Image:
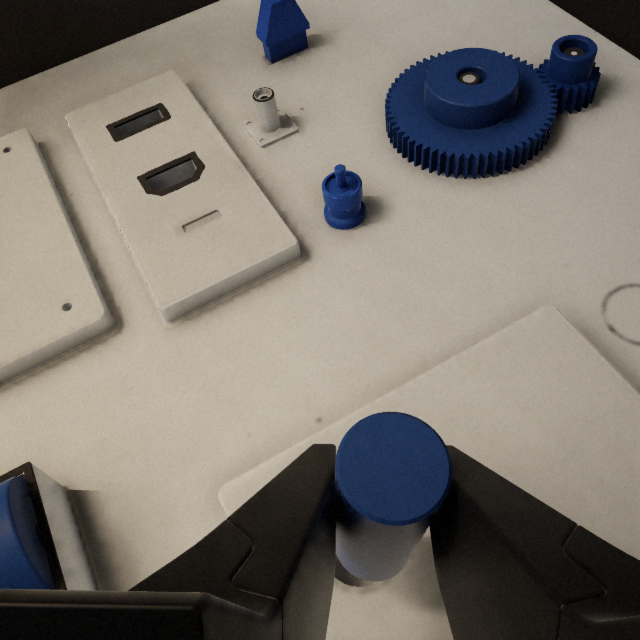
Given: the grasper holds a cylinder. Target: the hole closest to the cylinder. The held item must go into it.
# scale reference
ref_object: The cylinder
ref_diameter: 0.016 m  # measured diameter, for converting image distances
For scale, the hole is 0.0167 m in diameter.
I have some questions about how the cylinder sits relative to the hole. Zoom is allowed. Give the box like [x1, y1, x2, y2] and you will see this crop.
[260, 350, 550, 640]
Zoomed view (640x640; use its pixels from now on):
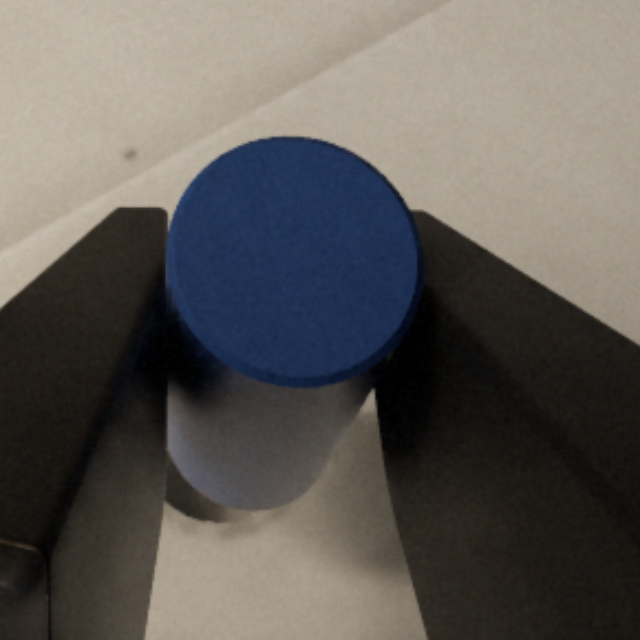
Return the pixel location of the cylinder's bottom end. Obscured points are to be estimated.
(249, 418)
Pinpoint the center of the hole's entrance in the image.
(218, 436)
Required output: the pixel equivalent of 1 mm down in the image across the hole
9.8
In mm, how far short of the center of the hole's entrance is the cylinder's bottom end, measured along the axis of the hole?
Can't tell exactly when looking along the axis: probably 9 to 26 mm. A look from the side would help.
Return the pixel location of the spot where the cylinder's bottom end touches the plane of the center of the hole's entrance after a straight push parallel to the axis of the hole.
(257, 467)
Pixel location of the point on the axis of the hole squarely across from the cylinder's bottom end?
(205, 385)
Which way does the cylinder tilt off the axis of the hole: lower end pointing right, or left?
Left
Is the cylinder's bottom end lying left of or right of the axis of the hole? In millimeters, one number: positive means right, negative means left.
4
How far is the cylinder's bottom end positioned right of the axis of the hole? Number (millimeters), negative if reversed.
4
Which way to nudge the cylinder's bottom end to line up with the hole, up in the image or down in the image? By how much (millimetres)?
3 mm up
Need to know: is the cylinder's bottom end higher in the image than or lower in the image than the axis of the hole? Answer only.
Lower
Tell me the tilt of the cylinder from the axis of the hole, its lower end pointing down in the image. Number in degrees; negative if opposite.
-3
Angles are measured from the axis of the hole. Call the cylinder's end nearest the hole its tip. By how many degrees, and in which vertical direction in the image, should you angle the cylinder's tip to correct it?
3° down
